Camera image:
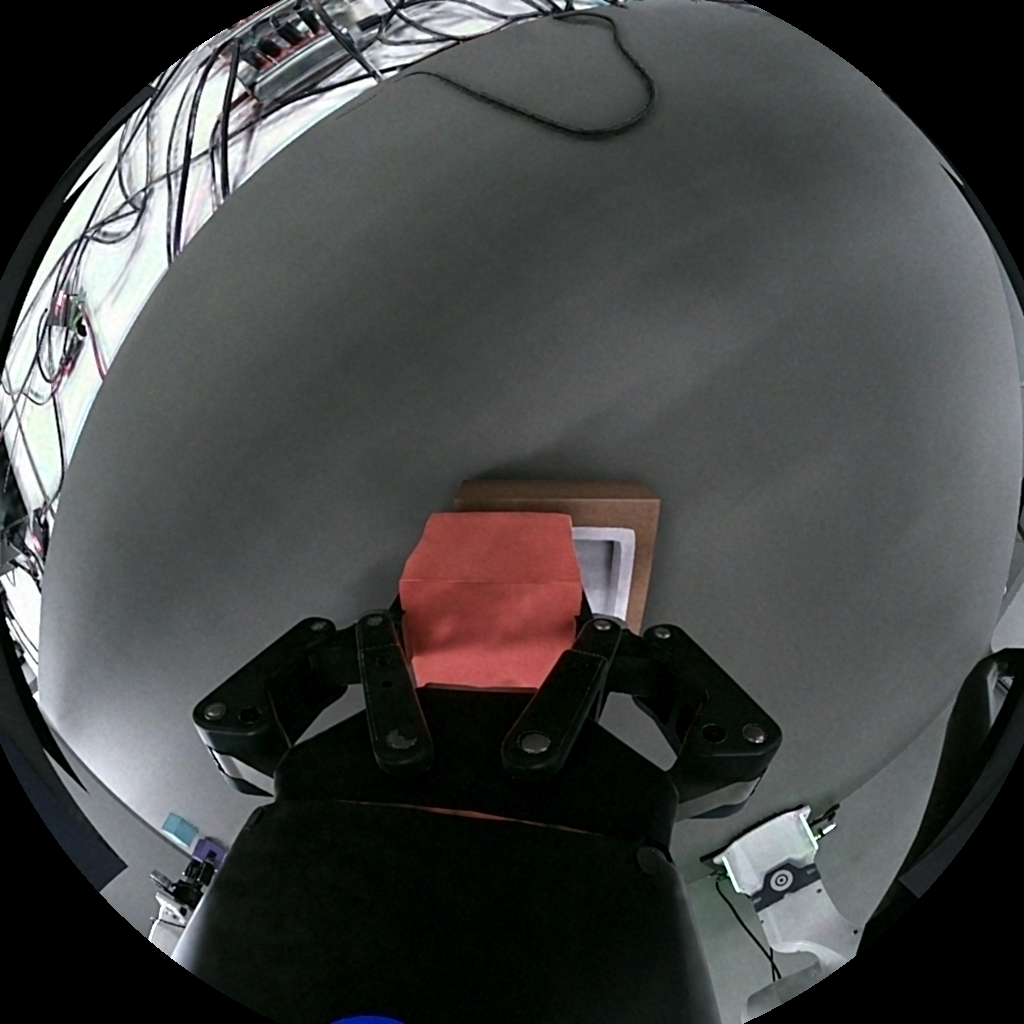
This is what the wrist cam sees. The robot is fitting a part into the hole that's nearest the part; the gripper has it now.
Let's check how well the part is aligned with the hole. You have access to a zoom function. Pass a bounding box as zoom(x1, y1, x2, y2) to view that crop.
zoom(260, 400, 640, 780)
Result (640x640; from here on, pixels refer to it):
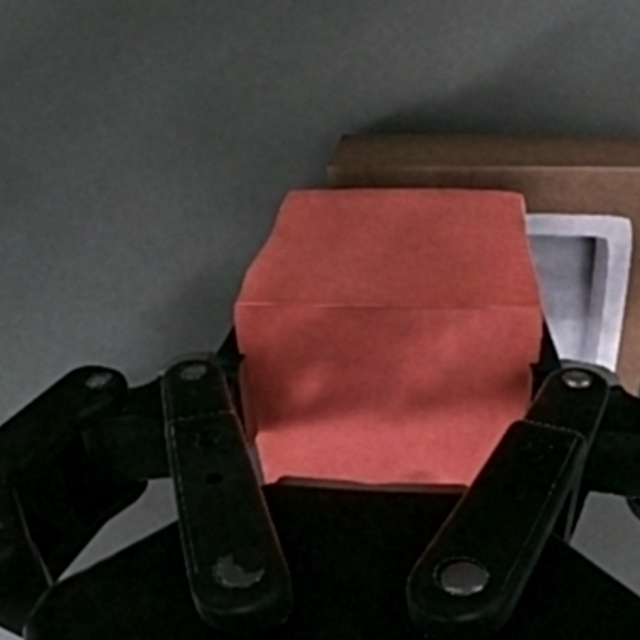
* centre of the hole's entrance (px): x=496, y=328
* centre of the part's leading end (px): x=407, y=287
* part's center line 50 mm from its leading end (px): x=399, y=400
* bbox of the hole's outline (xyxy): [385, 233, 613, 408]
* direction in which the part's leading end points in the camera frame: [0.01, -0.36, 0.93]
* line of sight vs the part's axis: 30°
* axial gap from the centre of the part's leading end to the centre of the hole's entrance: 6 mm
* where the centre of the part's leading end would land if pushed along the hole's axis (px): x=407, y=278

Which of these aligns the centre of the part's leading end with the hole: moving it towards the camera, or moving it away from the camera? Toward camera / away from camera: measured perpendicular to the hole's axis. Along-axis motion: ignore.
away

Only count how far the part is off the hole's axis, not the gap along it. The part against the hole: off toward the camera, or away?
toward the camera

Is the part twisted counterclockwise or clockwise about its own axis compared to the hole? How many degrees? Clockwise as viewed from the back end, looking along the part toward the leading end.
0°

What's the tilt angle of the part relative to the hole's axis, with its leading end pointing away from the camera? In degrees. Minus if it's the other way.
-2

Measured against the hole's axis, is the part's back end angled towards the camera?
no
